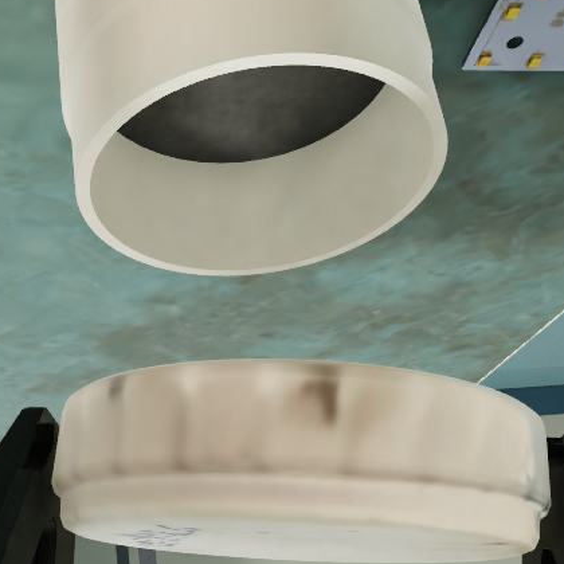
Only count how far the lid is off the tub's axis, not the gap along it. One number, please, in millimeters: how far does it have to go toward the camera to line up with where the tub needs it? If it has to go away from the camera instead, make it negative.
+5.1 mm

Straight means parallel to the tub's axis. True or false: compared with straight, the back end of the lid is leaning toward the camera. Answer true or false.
false

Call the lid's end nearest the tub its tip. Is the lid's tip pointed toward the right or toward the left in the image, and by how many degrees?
Toward the right, 12°
